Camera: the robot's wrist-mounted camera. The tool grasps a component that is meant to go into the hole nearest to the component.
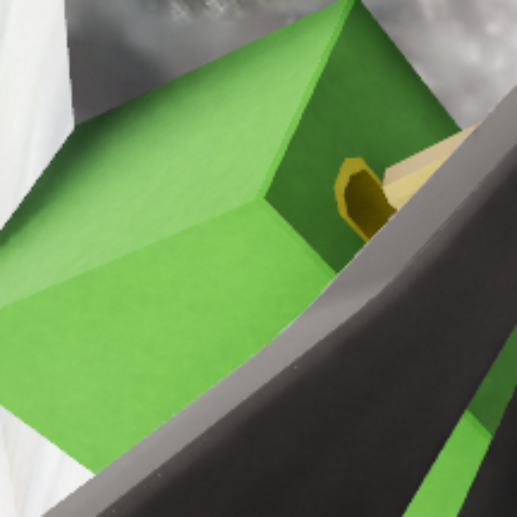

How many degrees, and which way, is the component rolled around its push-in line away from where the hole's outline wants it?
9° counterclockwise.

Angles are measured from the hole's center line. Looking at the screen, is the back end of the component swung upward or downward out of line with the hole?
upward

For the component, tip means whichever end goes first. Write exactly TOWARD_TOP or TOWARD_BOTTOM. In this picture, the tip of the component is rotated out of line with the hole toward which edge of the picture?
TOWARD_BOTTOM

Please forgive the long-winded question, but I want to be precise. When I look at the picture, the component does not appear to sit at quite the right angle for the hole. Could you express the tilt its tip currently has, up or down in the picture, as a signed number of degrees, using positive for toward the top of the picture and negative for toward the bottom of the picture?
-3°

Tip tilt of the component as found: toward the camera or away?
As found, the tip is tilted 5° away from the camera.
